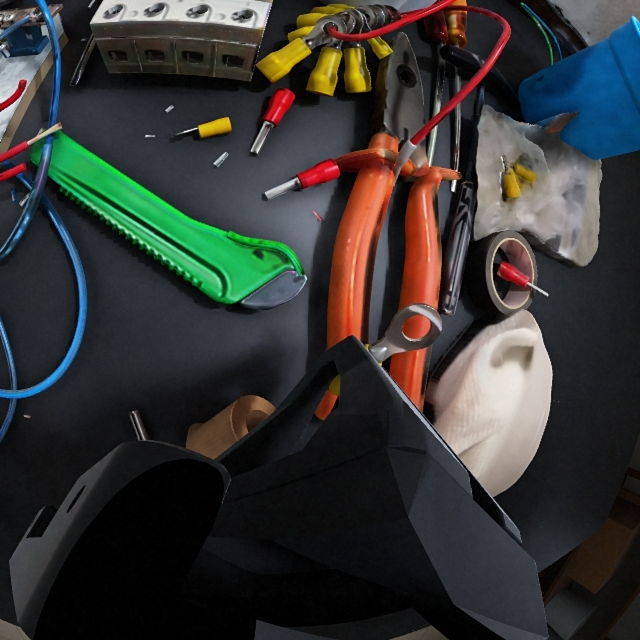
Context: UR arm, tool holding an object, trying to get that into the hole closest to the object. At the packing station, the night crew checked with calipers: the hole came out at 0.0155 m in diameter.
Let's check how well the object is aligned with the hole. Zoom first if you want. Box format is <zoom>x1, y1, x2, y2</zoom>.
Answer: <zoom>180, 270, 420, 510</zoom>
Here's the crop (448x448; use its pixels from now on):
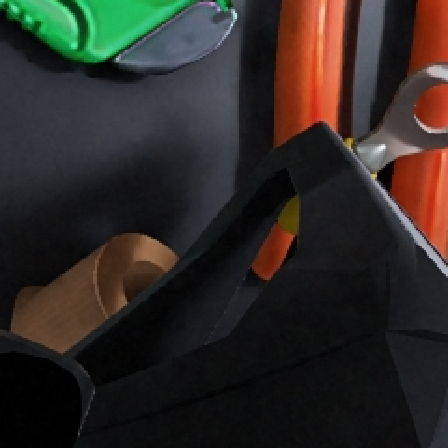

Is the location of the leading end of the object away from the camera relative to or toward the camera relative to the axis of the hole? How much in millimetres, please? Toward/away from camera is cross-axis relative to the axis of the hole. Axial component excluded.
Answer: 9.9 mm away

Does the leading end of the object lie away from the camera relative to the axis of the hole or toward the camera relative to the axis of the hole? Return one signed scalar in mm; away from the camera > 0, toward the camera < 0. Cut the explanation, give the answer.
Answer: 9.9

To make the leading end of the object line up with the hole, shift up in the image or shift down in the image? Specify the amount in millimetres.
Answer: 0.9 mm down

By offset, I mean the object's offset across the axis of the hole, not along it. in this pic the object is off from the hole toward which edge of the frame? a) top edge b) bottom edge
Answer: a

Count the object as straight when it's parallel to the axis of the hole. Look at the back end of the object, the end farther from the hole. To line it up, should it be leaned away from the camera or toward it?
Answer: Toward it

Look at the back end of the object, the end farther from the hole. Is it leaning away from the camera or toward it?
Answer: Away
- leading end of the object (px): (283, 208)
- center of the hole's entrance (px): (153, 294)
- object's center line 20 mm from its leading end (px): (367, 155)
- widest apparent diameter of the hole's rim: 74 px
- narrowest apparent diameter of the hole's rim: 50 px
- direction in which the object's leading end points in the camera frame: [-0.75, 0.55, 0.37]
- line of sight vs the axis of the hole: 47 degrees
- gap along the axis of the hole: 31.7 mm
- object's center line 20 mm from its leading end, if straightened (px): (364, 154)
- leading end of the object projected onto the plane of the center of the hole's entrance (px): (177, 274)
